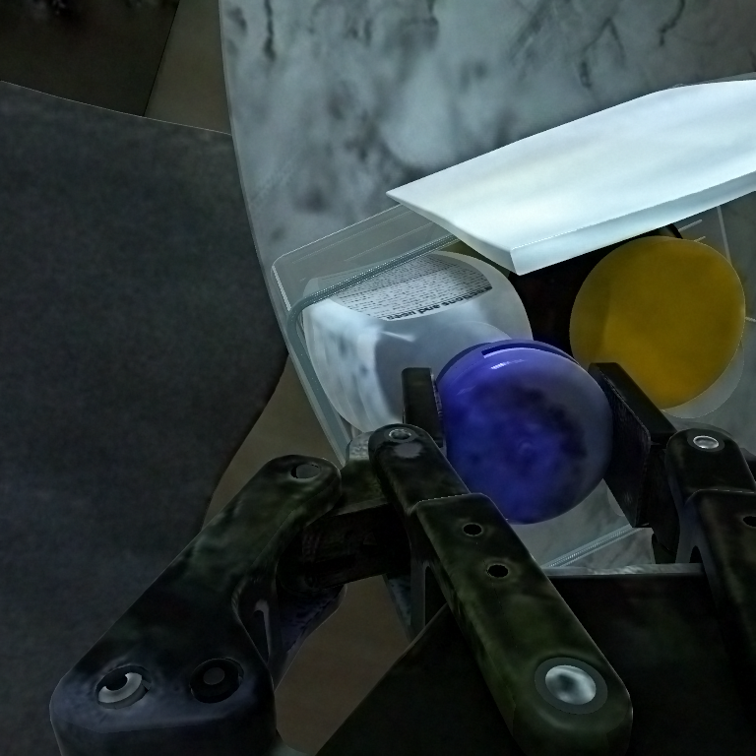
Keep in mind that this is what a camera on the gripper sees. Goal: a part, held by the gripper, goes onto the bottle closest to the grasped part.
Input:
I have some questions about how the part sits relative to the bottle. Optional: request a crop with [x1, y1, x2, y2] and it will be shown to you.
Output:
[320, 230, 640, 550]
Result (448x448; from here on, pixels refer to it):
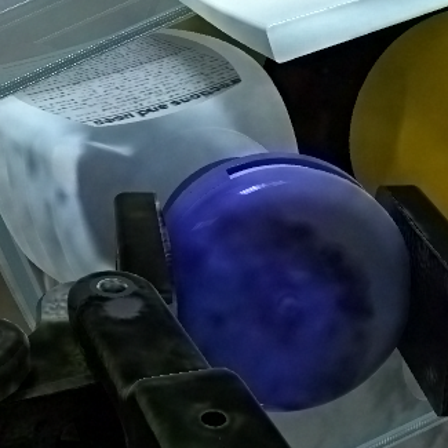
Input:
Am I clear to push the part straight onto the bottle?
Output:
No. Swing the part's rear end 12° right, pivoting on its leading end. Then slide it straight on.
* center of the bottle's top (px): (233, 238)
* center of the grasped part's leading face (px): (269, 268)
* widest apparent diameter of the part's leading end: 243 px
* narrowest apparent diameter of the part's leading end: 222 px
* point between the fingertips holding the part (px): (260, 236)
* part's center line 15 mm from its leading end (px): (288, 303)
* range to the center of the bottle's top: 18.0 cm
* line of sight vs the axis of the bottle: 28°
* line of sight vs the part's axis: 23°
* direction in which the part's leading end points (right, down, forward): [0.00, -0.29, 0.96]
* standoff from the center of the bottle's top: 16.6 mm
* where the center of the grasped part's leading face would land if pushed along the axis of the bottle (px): (234, 236)
